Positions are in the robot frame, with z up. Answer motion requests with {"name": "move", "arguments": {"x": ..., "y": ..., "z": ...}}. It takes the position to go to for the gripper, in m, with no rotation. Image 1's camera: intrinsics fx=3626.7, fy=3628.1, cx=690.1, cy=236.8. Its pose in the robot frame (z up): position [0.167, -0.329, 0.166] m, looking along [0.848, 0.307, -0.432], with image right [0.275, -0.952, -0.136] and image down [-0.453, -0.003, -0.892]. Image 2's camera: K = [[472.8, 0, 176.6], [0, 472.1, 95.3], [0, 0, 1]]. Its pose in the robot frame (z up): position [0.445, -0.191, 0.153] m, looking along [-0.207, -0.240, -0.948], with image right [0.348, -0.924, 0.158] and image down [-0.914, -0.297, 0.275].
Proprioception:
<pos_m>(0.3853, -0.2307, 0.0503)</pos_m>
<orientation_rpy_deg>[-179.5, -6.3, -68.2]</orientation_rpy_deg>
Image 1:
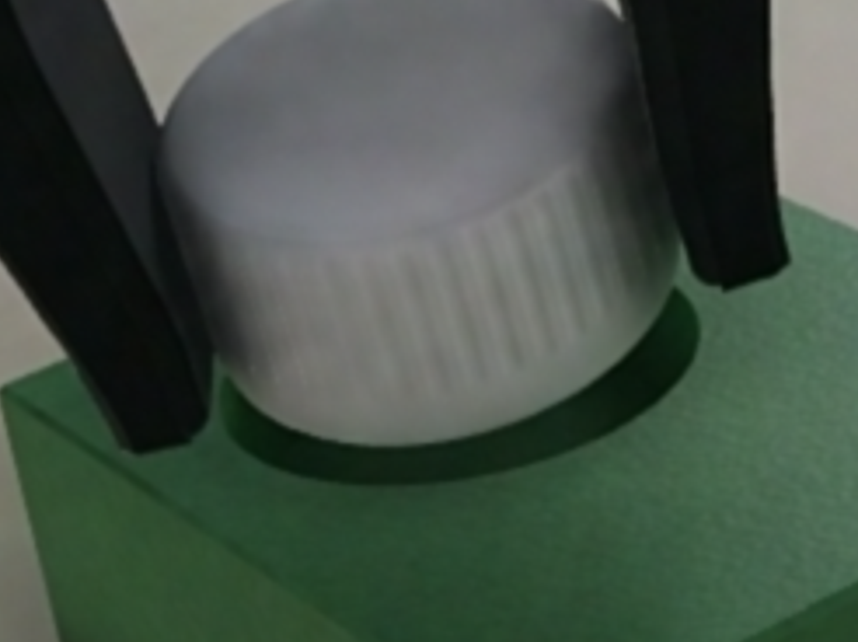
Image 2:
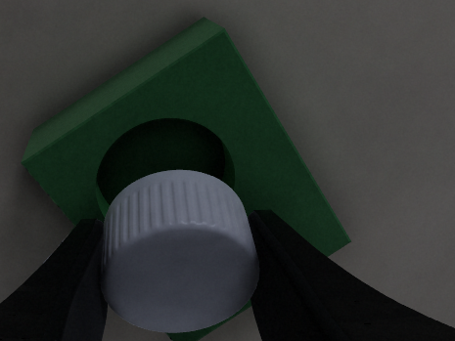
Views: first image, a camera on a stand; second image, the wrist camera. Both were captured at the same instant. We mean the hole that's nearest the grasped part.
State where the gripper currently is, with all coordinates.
(0.3853, -0.2307, 0.0503)

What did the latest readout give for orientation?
[-179.5, -6.3, -68.2]

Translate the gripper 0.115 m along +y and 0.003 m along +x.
{"name": "move", "arguments": {"x": 0.3883, "y": -0.1157, "z": 0.0503}}

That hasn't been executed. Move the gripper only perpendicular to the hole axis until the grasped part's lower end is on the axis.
{"name": "move", "arguments": {"x": 0.3911, "y": -0.2278, "z": 0.0503}}
